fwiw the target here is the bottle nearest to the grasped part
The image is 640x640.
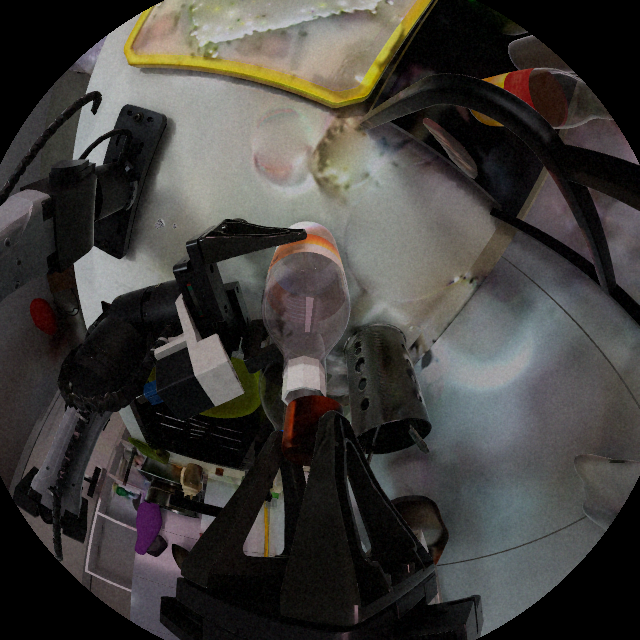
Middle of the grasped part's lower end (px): (314, 412)
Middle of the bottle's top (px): (304, 399)
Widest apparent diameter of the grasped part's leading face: 57 px
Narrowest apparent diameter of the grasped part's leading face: 32 px
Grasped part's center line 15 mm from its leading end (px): (314, 439)
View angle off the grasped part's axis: 56 degrees
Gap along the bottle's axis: 8.4 mm
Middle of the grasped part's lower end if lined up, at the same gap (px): (303, 413)
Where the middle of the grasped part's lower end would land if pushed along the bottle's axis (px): (314, 398)
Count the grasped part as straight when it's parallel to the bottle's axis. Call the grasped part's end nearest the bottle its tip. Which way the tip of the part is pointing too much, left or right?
It points too much to the right.
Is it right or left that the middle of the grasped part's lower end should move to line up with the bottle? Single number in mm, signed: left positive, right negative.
5.3
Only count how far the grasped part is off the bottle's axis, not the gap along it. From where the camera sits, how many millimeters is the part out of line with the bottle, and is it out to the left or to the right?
5.3 mm, to the right
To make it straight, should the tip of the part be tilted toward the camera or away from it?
The tip should be tilted 4° toward the camera.
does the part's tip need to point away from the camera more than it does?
no
